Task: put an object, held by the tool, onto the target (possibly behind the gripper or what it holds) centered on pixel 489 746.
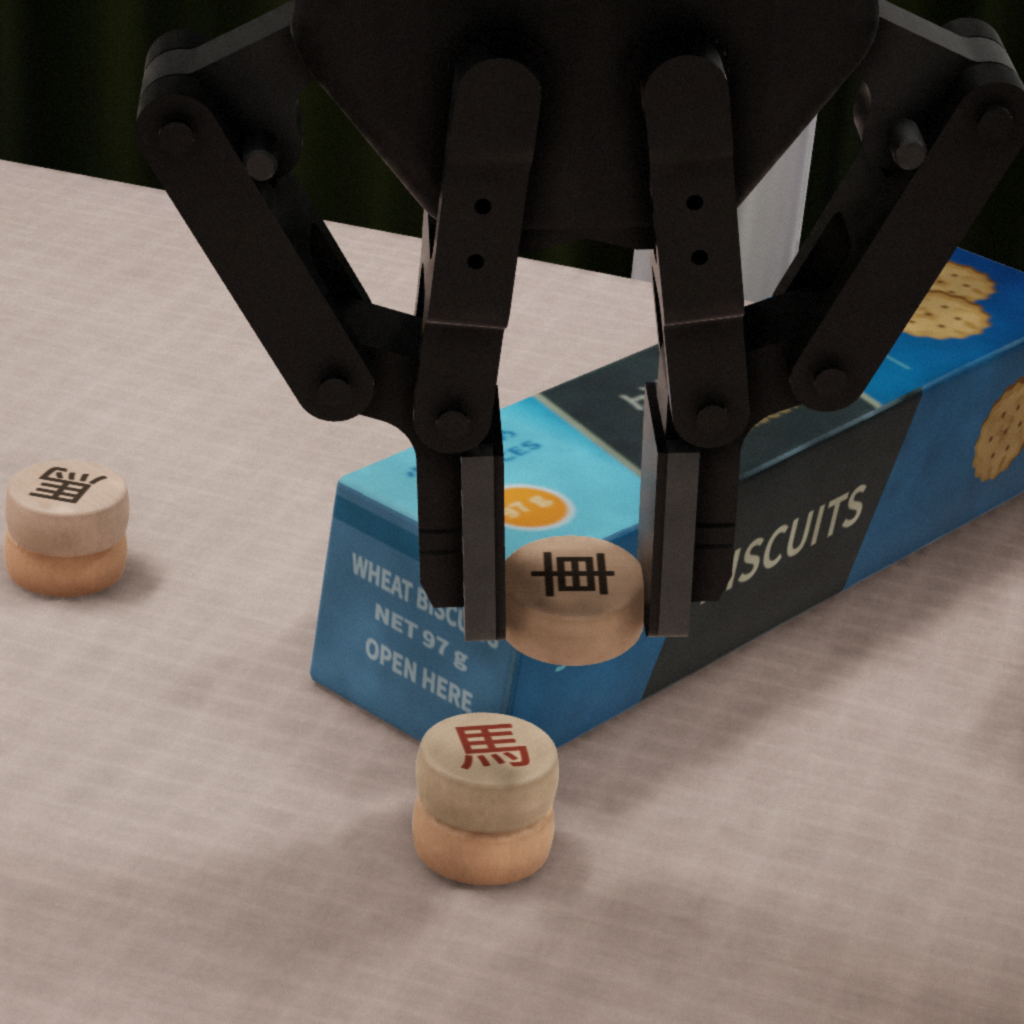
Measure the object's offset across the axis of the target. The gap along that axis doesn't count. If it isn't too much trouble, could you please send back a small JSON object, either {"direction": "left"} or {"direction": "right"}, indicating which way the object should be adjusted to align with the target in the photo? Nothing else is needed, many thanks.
{"direction": "left"}

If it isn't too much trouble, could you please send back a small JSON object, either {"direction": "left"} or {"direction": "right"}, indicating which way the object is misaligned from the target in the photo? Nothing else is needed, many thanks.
{"direction": "right"}

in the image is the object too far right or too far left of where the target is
too far right

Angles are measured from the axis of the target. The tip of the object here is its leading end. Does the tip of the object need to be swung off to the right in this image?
No.

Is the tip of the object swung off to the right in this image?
Yes.

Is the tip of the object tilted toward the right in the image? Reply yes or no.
yes

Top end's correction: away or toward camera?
away

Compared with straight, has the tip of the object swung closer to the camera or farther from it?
farther

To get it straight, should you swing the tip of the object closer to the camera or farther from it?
closer

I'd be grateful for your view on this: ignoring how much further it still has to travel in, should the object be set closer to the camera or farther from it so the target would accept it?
farther

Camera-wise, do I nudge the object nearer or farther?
farther
